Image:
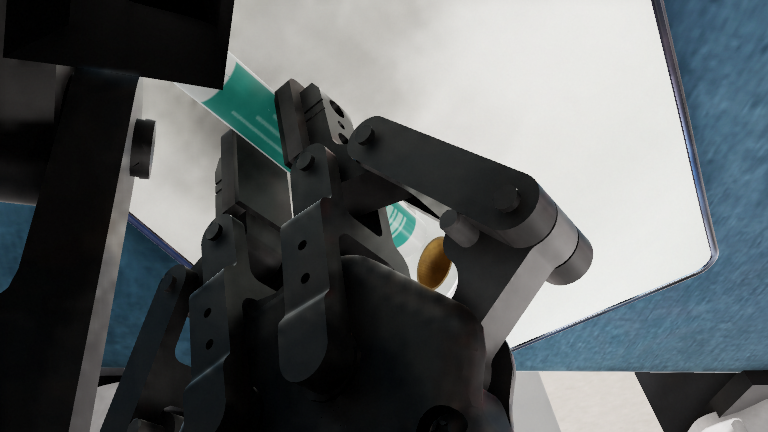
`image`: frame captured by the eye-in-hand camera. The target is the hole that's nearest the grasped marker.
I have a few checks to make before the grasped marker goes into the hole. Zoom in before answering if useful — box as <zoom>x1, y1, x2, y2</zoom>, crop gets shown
<zoom>350, 160, 490, 300</zoom>
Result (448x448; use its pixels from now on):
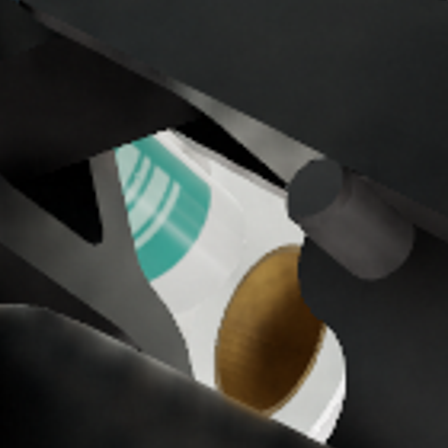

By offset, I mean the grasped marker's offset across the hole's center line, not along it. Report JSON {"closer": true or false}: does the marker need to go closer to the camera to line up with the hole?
{"closer": true}

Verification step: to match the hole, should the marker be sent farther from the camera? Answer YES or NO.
NO

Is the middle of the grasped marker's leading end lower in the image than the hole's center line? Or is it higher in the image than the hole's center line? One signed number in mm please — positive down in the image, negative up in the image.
-5.2

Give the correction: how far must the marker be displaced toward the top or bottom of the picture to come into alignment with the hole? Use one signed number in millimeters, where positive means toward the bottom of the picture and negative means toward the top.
+5.2 mm

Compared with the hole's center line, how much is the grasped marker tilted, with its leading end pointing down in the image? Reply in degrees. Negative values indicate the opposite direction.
14.0

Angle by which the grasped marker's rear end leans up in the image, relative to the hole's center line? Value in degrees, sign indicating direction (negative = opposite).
14.0

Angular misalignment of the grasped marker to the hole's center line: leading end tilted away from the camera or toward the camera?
Away
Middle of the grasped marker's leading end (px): [188, 253]
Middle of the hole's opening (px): [269, 331]
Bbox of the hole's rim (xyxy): [218, 252, 324, 413]
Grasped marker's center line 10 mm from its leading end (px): [137, 211]
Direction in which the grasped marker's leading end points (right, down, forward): [0.61, 0.51, 0.61]
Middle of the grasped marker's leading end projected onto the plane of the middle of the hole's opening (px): [262, 282]
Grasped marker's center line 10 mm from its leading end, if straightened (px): [119, 227]
